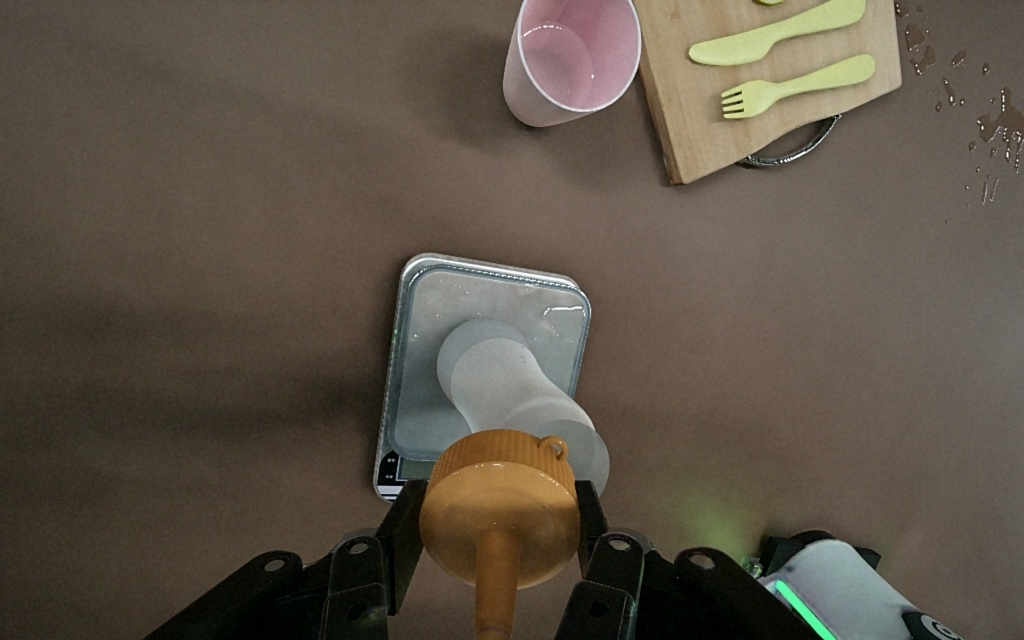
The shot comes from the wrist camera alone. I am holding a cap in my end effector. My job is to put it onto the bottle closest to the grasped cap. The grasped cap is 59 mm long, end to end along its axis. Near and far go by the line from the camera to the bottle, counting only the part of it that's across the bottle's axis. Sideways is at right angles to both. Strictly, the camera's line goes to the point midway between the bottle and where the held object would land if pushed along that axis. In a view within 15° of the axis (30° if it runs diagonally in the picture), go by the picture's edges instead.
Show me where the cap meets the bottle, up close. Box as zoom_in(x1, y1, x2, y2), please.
zoom_in(290, 200, 730, 640)
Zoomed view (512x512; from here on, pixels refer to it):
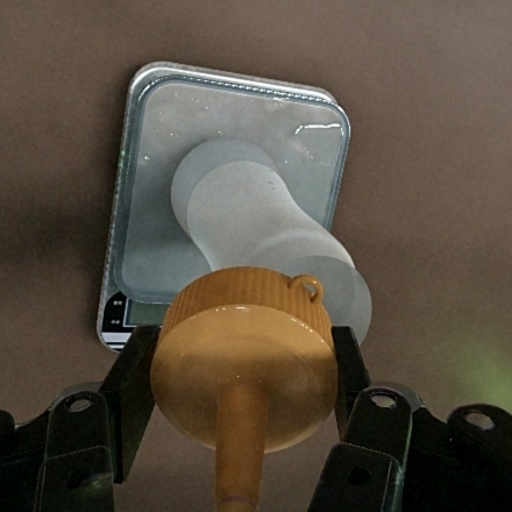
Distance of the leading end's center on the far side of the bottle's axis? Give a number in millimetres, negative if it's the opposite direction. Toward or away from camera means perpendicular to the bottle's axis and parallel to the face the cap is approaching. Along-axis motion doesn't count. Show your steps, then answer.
Leading end at (247, 339), bottle at (295, 300)
Gap along the axis ≈ 20.7 mm
Pushed straight on, it lands at (234, 304)
Its miss has a component of 25.6 px toward the camera
Scale that way ≈ 2.42 px/mm
Offset = 25.6 / 2.42 = 10.6 mm
Answer: -10.6
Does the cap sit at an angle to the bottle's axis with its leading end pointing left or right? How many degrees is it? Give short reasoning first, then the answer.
Leading end at (247, 339)
30 mm back along its center line: (241, 423)
If it were straight, that would be at (273, 409)
The difference has a component of 35.4 px left
At about 4.06 px/mm, that's 35.4 / 4.06 = 8.7 mm
Its rear end leans asin(8.7 / 30) = 17° that way, so its leading end points right
Answer: 17° right
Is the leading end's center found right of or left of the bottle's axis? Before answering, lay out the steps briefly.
Leading end at (247, 339), bottle at (295, 300)
Gap along the axis ≈ 20.7 mm
Pushed straight on, it lands at (234, 304)
Its miss has a component of 56.5 px left
Scale that way ≈ 2.81 px/mm
Offset = 56.5 / 2.81 = 20.1 mm
Answer: left
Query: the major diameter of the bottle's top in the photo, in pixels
137
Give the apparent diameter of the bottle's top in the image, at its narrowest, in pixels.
117
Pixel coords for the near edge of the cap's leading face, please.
(211, 271)
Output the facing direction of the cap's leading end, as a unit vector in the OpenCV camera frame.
[0.02, -0.32, 0.95]
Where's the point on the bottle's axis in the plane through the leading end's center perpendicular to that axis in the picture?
(315, 333)
